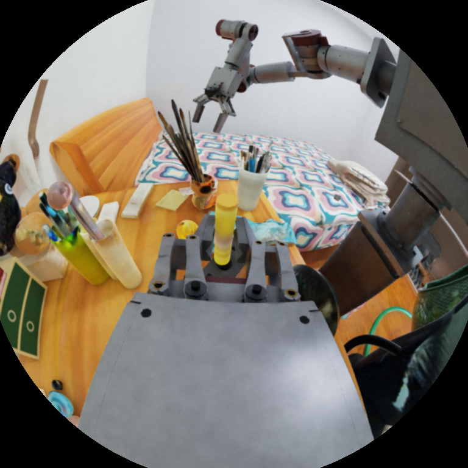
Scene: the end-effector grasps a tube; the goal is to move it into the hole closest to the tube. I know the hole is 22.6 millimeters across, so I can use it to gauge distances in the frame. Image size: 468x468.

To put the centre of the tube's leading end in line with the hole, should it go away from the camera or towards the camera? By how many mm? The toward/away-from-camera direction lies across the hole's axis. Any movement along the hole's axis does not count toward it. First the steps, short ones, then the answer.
Bottom at [222, 258], hole at [224, 263]
Gap along the axis ≈ 7.9 mm
Pushed straight in, it lands at [221, 261]
Its miss has a component of 1.5 px away from the camera
Scale that way ≈ 0.58 px/mm
Offset = 1.5 / 0.58 = 2.6 mm
Answer: towards, 2.6 mm
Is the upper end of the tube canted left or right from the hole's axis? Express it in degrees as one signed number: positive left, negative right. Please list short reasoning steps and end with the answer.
Bottom at [222, 258]
50 mm back along its center line: [223, 235]
If it were straight, that would be at [225, 235]
The difference has a component of 1.0 px left
At about 0.84 px/mm, that's 1.0 / 0.84 = 1.2 mm
Its upper end leans asin(1.2 / 50) = 1° that way, so its bottom points right
Answer: 1
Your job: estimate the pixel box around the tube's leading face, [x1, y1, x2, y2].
[214, 252, 229, 265]
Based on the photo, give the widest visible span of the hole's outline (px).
16 px
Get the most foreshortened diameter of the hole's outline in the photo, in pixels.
13 px
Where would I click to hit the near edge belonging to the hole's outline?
[223, 270]
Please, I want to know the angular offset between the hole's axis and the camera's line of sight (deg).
33°
